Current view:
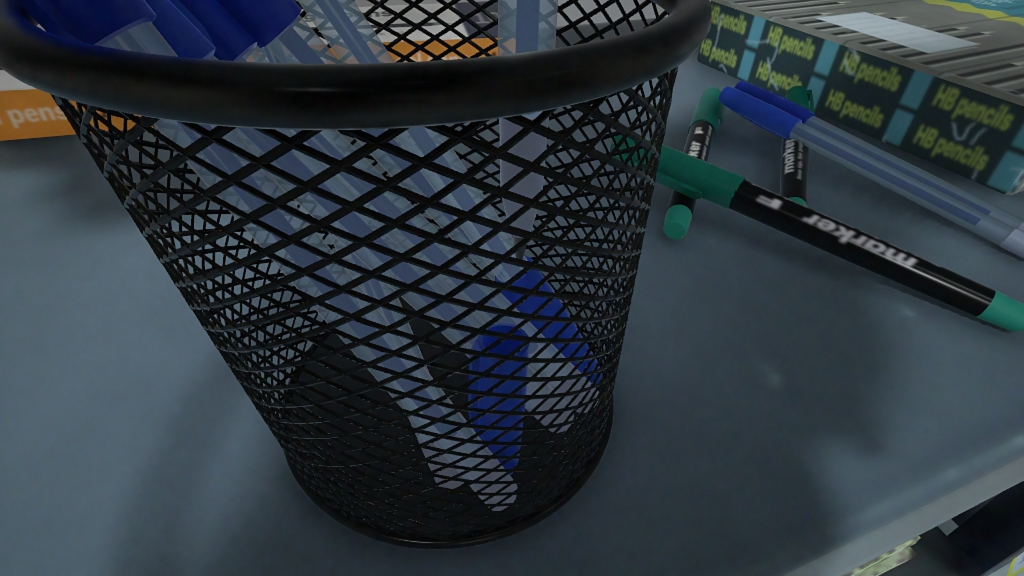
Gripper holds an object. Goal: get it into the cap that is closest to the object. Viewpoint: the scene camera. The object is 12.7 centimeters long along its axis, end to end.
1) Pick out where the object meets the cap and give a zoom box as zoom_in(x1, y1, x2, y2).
zoom_in(360, 60, 690, 390)
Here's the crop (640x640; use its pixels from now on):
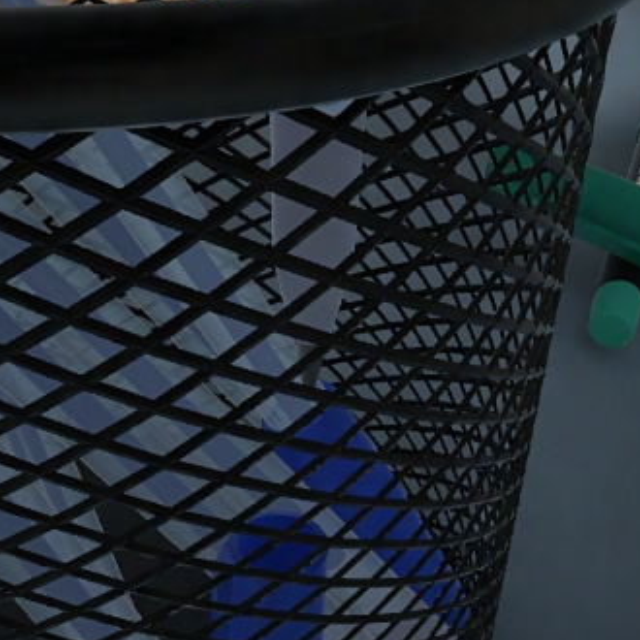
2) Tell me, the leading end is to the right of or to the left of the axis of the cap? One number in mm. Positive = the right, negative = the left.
+2
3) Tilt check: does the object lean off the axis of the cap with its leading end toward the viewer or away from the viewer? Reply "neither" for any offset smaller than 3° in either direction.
toward
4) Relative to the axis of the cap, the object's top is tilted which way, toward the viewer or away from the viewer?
away
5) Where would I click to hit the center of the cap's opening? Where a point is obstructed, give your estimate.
(278, 542)
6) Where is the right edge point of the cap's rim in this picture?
(319, 544)
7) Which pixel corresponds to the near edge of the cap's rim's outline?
(276, 573)
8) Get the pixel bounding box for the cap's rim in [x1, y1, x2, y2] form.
[237, 514, 318, 572]
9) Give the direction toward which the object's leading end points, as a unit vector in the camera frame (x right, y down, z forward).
[-0.02, 0.84, 0.55]
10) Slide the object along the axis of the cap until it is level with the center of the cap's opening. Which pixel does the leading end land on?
(302, 526)
